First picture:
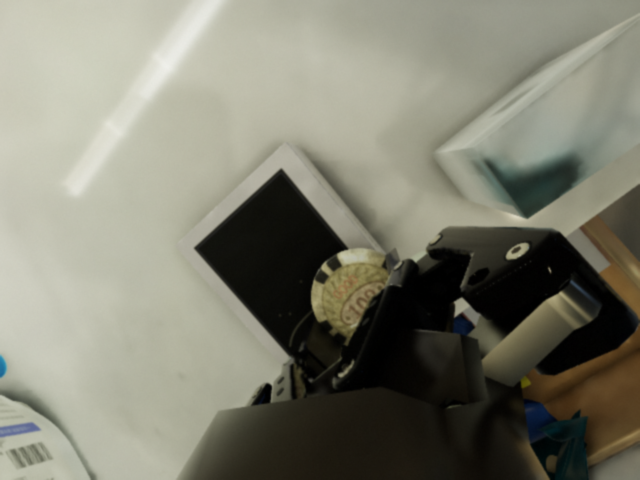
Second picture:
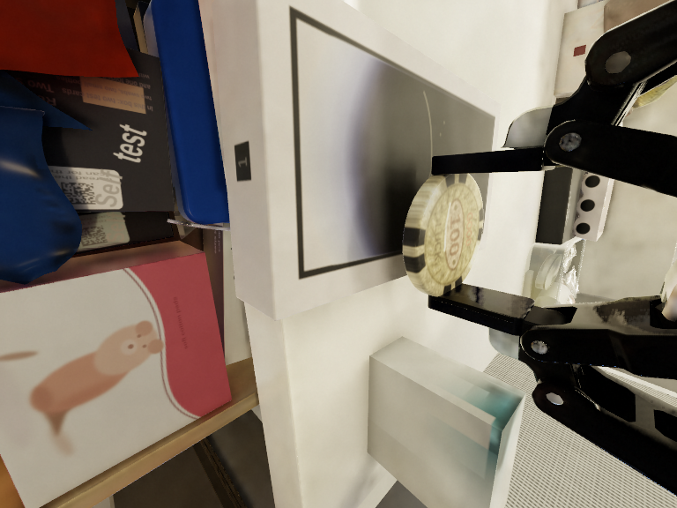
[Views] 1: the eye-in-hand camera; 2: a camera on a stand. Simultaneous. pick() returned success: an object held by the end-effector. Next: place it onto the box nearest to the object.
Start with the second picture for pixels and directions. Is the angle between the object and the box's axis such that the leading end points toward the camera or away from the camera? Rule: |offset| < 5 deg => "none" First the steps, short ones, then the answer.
Leading end at (440, 233)
10 mm back along its center line: (462, 236)
If it were straight, that would be at (462, 236)
The difference has a component of 0.4 px toward the camera
At about 1.0 px/mm, that's 0.4 / 1.0 = 0.4 mm
Its rear end leans asin(0.4 / 10) = 2° that way, so its leading end points away from the camera
=> none

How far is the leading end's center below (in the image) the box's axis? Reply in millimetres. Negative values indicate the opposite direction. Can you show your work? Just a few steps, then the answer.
Leading end at (440, 233), box at (429, 173)
Gap along the axis ≈ 11.4 mm
Pushed straight on, it lands at (418, 231)
Its miss has a component of 58.6 px down in the image
Scale that way ≈ 2.09 px/mm
Offset = 58.6 / 2.09 = 28.0 mm
=> 28.0

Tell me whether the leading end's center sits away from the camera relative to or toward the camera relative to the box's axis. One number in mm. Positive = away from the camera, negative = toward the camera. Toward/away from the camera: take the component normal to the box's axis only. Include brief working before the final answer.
The second picture: leading end at (440, 233), box at (429, 173)
The first picture: leading end at (362, 297), box at (320, 307)
Let g be the gap along the axis, d the offset away from the second picture's camera, and s the offset downward in the second picture
s ≈ 28.0 mm
In the second picture it looks 5.5 mm out along the axis: 0.87 g + 0.48 d - 0.05 s = 5.5
In the first picture it looks 21.0 mm across the axis (right is positive): -0.82 d + 0.57 s = 21.0
Solving: g = 11.3 mm, d = -6.1 mm
=> -6.1
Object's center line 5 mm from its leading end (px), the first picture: (363, 301)
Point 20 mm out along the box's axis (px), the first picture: (315, 322)
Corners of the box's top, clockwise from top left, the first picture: (173, 245), (285, 140), (475, 371), (349, 443)
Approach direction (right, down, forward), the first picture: [0.14, -0.23, 0.96]
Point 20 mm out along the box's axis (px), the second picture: (471, 170)
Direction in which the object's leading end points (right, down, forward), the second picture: [-0.65, -0.17, 0.74]
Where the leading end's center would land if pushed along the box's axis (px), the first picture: (363, 290)

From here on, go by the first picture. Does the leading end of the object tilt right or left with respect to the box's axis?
Left

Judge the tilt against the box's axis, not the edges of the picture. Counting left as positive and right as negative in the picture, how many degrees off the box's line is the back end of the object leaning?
-2°
